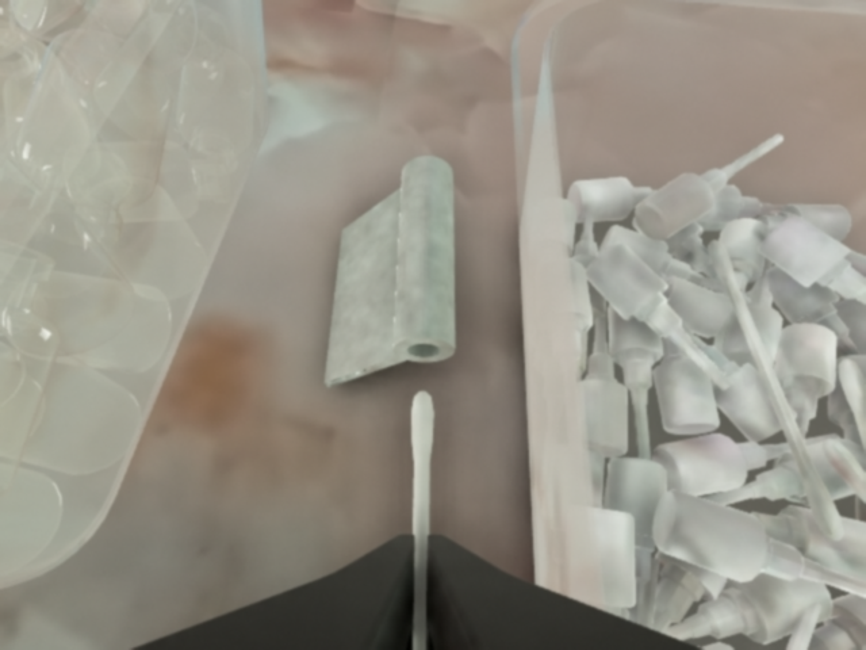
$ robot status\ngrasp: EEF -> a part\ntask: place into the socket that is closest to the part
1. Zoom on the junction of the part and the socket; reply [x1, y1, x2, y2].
[210, 190, 570, 550]
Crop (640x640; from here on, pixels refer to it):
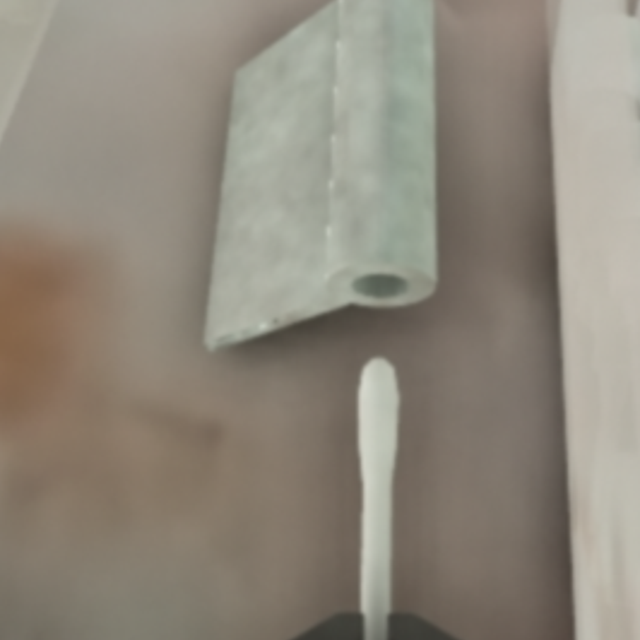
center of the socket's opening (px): [381, 286]
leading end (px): [378, 358]
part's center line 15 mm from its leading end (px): [377, 506]
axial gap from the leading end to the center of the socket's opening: 9.9 mm
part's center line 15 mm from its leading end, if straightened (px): [375, 504]
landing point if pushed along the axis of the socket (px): [380, 274]
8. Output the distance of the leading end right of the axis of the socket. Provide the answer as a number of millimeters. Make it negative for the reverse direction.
-0.1
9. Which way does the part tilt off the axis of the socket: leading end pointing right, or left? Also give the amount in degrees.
0°
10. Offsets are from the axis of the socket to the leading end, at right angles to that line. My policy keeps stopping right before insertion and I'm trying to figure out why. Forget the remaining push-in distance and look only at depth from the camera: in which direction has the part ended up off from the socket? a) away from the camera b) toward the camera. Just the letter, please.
b
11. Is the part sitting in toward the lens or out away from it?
in
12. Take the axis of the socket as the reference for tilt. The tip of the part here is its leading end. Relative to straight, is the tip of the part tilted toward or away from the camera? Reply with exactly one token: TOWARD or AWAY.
TOWARD
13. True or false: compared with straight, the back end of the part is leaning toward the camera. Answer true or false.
false
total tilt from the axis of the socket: 8°
